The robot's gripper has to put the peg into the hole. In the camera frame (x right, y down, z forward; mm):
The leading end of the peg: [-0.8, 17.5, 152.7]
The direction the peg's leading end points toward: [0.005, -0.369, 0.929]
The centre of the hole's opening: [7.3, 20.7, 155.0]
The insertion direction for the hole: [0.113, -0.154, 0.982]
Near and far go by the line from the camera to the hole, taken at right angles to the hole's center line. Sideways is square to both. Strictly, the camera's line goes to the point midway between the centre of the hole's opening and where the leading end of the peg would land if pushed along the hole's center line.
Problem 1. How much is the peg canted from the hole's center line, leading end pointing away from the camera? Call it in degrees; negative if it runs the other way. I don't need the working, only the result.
-10
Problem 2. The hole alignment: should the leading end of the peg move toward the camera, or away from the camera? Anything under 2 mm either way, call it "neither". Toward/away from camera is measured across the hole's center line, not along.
neither
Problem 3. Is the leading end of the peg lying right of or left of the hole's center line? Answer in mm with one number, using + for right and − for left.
-9
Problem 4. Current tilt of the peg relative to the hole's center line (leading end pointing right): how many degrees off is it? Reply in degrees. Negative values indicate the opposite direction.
-10
